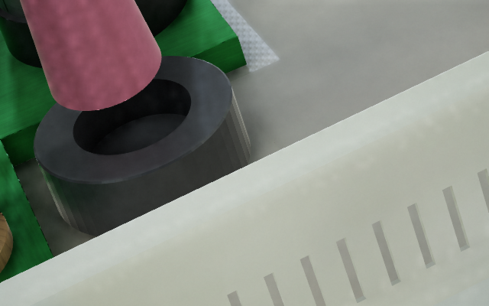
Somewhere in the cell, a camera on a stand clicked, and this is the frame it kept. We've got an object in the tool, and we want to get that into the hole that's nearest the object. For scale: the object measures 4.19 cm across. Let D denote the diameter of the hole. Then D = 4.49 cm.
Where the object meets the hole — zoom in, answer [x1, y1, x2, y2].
[0, 0, 270, 270]
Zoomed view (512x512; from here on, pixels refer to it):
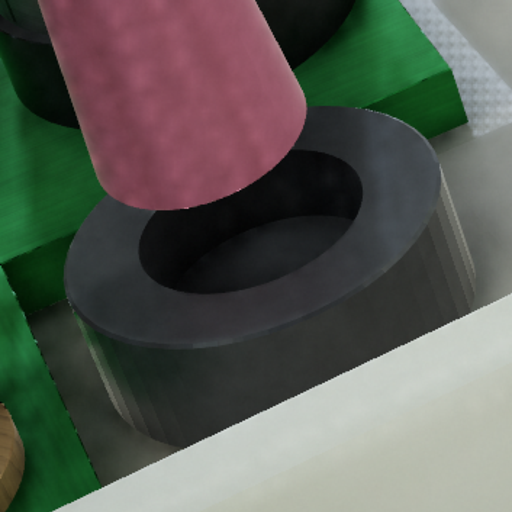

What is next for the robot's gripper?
Tilt the object's back end 5 degrees away from the camera, pivoting on its bottom. Shift the object 3.0 mm right and 2.5 mm toward the camera. Then slide it straight in.
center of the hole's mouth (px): (250, 220)
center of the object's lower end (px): (200, 135)
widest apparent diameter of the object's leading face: 223 px
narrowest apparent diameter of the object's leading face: 129 px
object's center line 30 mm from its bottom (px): (148, 12)
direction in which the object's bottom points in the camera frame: [0.27, 0.72, 0.64]
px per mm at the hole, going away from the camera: 2.8
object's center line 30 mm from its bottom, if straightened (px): (149, 4)
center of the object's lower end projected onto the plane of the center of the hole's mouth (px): (232, 219)
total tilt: 5 degrees
